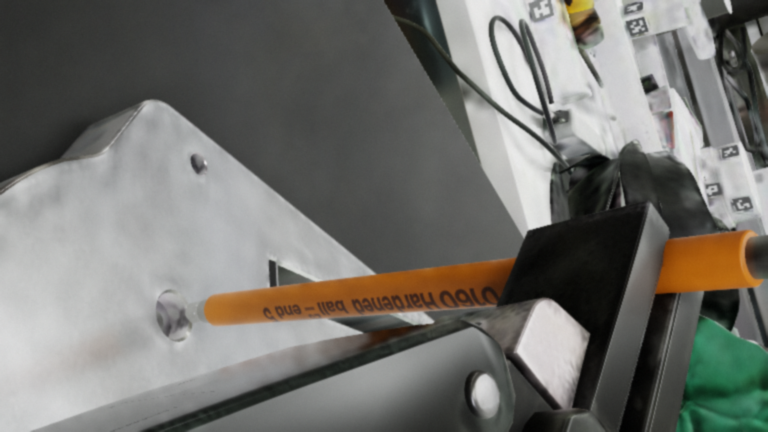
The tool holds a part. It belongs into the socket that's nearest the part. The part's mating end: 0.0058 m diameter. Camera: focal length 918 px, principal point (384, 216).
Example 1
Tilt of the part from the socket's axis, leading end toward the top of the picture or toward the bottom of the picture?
up
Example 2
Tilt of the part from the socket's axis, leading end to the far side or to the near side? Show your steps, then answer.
If it were straight, the part would be seen about 52° from end-on
It's seen about 31° from end-on
Its back end leans 52 - 31 = 21° to the near side, so its leading end points to the far side
So: far side
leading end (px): (192, 312)
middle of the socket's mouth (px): (174, 315)
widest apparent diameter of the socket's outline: 49 px
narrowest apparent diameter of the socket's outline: 32 px
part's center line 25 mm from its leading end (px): (251, 306)
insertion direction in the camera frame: [-0.86, 0.27, 0.43]
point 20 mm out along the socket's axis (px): (239, 296)
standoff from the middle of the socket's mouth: 5.0 mm
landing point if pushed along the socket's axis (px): (176, 317)
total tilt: 22 degrees
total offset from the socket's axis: 0.7 mm
